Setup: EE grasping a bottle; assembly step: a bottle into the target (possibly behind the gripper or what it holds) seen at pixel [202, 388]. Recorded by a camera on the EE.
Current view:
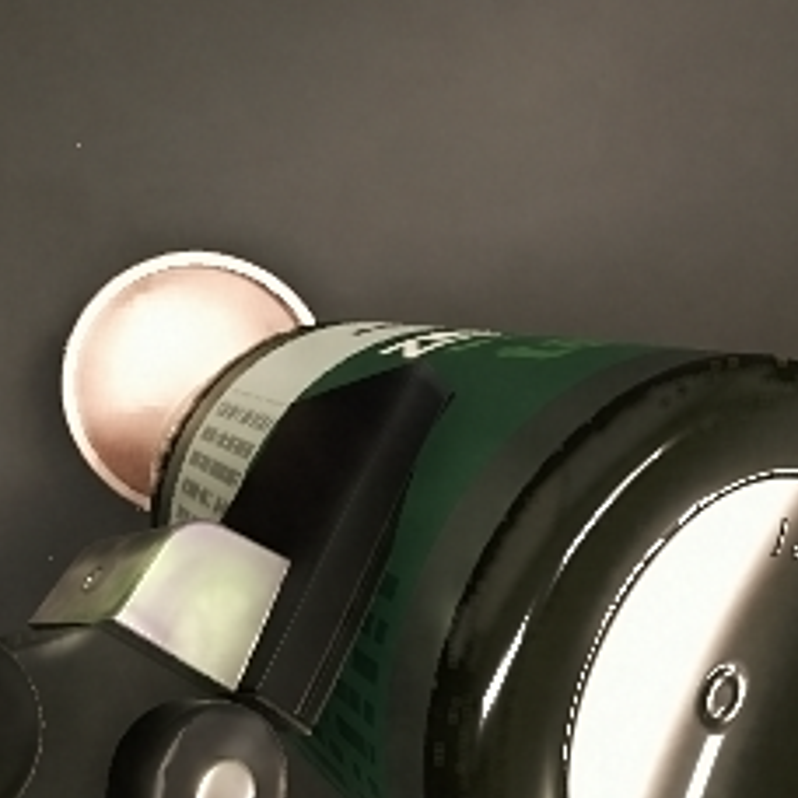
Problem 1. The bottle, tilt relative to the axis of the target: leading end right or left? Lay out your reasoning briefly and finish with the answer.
Leading end at (269, 479)
50 mm back along its center line: (399, 541)
If it were straight, that would be at (318, 523)
The difference has a component of 84.5 px right
At about 6.64 px/mm, that's 84.5 / 6.64 = 12.7 mm
Its back end leans asin(12.7 / 50) = 15° that way, so its leading end points left
So: left
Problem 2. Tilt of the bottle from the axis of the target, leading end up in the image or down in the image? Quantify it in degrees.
up, 4°
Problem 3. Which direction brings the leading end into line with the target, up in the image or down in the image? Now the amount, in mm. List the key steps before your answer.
Leading end at (269, 479), target at (202, 388)
Gap along the axis ≈ 8.9 mm
Pushed straight in, it lands at (263, 474)
Its miss has a component of 86.6 px down in the image
Scale that way ≈ 4.93 px/mm
Offset = 86.6 / 4.93 = 17.6 mm
So: up, 17.6 mm
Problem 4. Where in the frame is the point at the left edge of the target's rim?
(73, 389)
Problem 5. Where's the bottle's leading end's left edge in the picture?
(149, 490)
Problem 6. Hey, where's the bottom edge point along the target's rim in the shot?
(205, 510)
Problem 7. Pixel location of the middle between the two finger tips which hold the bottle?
(555, 541)
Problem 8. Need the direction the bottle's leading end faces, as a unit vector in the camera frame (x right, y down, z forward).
[-0.49, -0.19, 0.85]
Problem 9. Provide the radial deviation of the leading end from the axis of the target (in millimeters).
21.2 mm
